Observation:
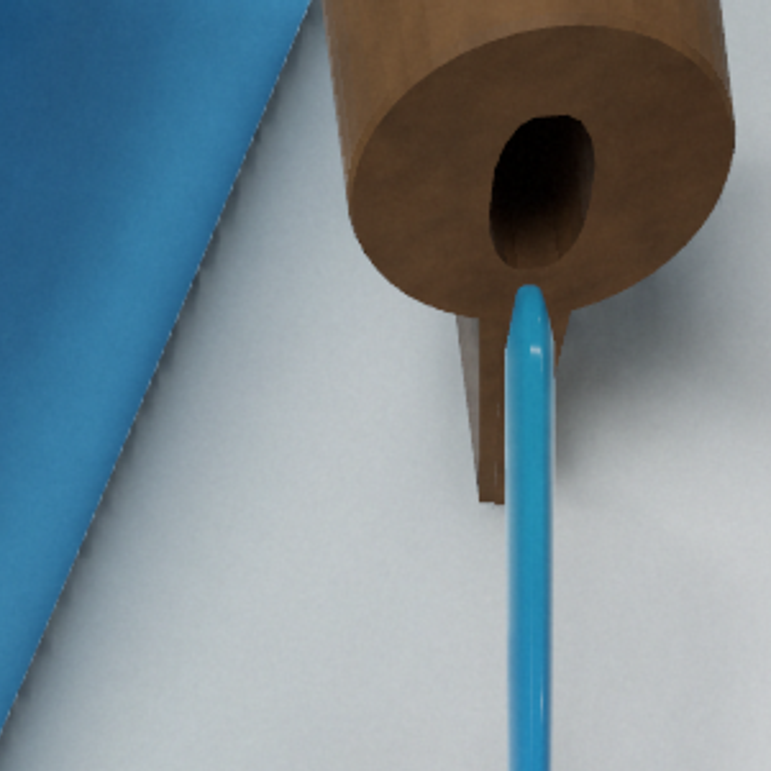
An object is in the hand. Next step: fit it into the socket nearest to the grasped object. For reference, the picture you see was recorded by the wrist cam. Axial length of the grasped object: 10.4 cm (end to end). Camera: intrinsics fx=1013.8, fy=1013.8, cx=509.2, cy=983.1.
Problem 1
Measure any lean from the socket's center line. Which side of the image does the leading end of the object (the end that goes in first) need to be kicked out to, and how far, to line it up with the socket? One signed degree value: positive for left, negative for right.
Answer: 8°
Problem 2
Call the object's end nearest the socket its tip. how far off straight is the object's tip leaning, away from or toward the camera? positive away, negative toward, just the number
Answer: -9°
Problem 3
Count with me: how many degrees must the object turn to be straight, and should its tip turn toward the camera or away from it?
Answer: 9 degrees, away from the camera.
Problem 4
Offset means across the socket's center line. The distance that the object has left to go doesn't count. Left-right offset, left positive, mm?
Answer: 2 mm
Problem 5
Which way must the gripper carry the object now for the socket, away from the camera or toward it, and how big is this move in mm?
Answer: Away from the camera, 4 mm.
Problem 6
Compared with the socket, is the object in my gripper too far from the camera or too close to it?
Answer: It's too close to the camera.
